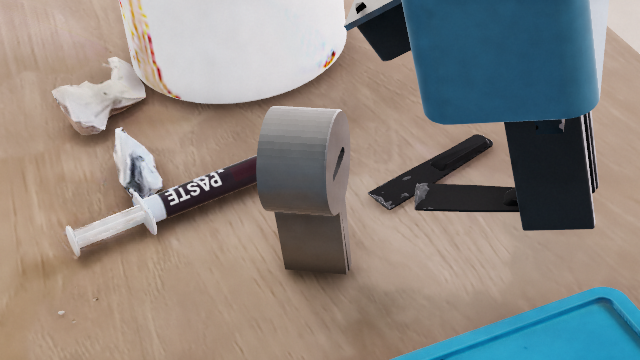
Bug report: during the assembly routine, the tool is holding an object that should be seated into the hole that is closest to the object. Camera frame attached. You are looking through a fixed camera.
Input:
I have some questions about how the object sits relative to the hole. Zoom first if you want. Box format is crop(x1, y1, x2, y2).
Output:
crop(290, 20, 590, 320)
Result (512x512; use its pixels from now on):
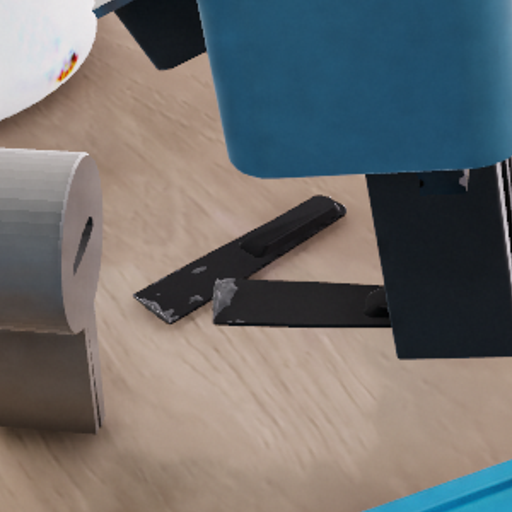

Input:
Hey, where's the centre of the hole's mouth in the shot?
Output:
[83, 243]

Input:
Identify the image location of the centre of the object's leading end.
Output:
[210, 300]

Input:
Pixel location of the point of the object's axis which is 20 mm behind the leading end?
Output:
[308, 302]

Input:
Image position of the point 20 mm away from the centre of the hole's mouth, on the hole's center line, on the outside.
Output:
[178, 250]

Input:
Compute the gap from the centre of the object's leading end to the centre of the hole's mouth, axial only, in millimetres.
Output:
26.7

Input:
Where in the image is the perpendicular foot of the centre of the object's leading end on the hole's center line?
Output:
[211, 252]

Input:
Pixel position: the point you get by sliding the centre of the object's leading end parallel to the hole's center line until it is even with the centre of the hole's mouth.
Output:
[83, 291]

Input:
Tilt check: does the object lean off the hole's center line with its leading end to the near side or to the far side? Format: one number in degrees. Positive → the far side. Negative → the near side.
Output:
1

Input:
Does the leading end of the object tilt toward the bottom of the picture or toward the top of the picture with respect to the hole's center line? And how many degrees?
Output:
3° down

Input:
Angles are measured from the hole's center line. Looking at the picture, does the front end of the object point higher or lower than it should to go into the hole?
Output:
lower

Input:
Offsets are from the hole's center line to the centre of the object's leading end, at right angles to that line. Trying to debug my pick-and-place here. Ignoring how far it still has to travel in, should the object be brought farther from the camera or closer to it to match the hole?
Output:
Closer

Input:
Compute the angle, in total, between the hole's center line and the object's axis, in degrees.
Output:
3
